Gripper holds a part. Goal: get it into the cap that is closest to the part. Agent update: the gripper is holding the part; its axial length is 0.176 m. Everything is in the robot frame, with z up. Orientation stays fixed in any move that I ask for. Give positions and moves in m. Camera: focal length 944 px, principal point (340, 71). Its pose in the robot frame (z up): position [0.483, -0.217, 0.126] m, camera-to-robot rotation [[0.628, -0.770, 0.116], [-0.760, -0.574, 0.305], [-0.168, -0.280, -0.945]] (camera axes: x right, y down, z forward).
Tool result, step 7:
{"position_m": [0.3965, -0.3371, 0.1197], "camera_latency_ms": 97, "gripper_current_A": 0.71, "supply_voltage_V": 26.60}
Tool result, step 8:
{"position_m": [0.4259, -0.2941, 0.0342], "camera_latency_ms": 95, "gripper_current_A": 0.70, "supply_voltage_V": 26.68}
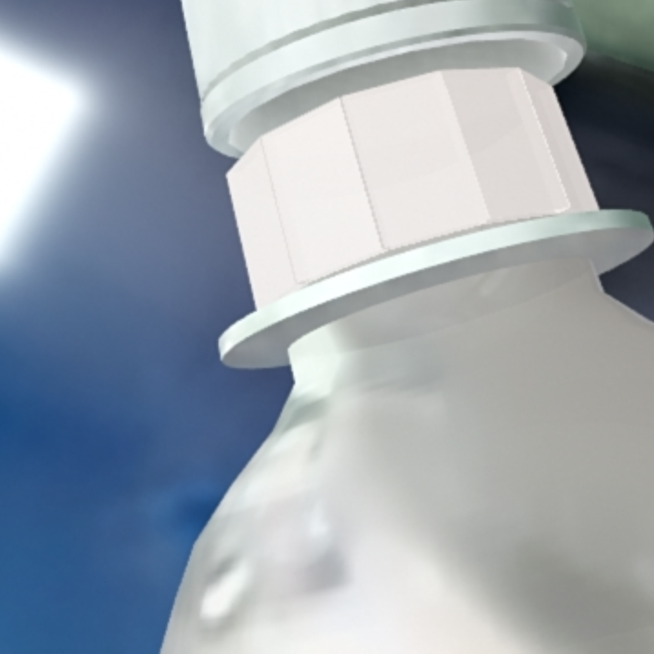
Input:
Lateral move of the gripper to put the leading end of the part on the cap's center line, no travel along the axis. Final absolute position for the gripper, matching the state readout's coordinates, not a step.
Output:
[0.4272, -0.2951, 0.0337]
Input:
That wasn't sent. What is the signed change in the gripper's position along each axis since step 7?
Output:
[0.0294, 0.0430, -0.0855]
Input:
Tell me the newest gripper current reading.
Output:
0.70 A
